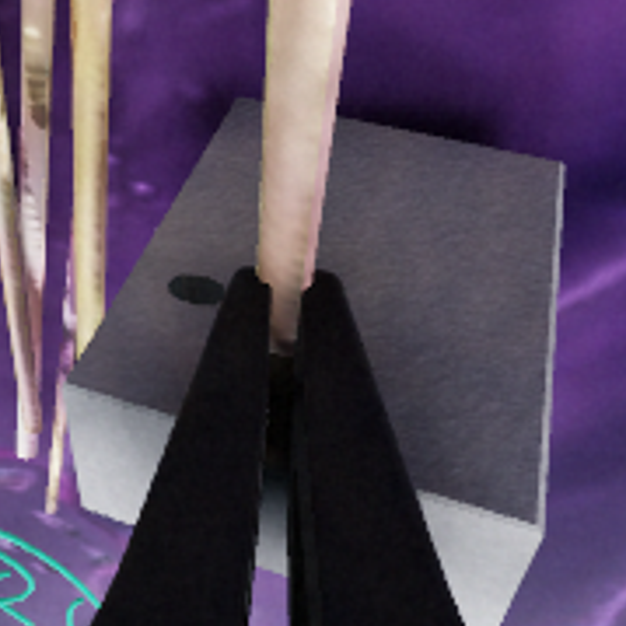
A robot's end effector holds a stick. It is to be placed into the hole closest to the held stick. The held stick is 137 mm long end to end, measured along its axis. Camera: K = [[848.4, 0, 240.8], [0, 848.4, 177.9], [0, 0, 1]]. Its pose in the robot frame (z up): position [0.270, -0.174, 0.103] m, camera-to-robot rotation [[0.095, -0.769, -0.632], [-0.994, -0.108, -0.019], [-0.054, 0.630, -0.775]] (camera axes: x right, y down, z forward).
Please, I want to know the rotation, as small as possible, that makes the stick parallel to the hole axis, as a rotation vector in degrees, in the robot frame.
[-1, 19, -1]
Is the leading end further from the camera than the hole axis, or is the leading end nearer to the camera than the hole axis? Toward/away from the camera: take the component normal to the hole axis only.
nearer
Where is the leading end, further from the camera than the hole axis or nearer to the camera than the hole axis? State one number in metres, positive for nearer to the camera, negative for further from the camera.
0.0079
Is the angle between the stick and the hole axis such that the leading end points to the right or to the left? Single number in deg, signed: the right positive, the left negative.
1
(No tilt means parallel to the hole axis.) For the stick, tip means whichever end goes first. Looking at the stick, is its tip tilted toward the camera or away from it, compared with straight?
away
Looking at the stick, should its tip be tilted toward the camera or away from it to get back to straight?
toward
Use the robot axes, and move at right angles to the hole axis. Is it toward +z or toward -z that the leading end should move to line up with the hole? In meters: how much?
0.0075 m -z
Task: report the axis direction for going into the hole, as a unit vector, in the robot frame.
[-1.00, -0.07, 0.00]
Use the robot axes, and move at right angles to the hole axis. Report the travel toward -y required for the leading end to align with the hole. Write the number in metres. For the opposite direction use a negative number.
-0.0091
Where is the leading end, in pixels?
(278,341)
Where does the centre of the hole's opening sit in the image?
(196,289)
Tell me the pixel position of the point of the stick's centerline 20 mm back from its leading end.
(286,254)
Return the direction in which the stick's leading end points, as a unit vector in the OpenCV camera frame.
[0.01, 0.52, 0.85]
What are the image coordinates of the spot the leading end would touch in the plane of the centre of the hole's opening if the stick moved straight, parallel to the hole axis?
(277,348)
